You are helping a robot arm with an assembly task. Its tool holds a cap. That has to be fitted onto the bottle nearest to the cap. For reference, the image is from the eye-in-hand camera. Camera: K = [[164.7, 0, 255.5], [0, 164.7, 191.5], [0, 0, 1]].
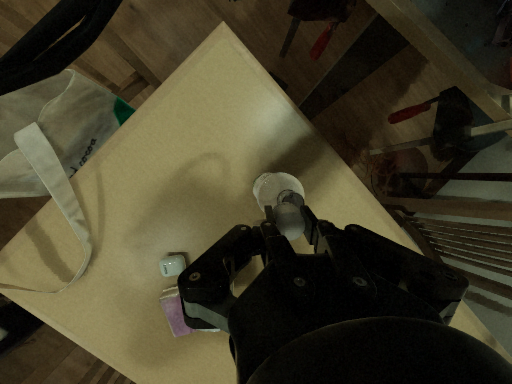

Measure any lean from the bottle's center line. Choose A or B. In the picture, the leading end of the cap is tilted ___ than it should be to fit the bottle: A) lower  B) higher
B

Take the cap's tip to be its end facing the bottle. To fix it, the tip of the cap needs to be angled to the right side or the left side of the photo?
It needs to be angled to the left side.

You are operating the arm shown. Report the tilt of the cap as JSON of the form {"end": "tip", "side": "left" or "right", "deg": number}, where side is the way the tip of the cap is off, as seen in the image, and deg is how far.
{"end": "tip", "side": "right", "deg": 4}

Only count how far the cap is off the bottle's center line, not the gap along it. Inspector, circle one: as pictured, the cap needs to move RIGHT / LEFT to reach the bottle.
Right

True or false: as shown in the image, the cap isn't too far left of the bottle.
False

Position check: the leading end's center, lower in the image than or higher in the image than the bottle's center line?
Lower

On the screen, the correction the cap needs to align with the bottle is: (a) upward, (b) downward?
(a) upward

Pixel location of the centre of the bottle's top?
[293, 204]

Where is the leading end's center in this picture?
[284, 216]

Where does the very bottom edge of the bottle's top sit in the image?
[292, 215]

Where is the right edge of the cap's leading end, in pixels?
[300, 216]

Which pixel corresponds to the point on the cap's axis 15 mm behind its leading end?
[287, 223]

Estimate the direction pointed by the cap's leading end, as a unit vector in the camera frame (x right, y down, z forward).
[-0.01, -0.25, 0.97]

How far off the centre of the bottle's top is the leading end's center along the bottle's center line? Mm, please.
Unclear from this far: about 0 to 8 mm. A closer look would help.

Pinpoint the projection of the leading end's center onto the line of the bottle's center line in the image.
[294, 204]

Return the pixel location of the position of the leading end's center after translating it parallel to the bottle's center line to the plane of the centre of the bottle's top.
[283, 215]
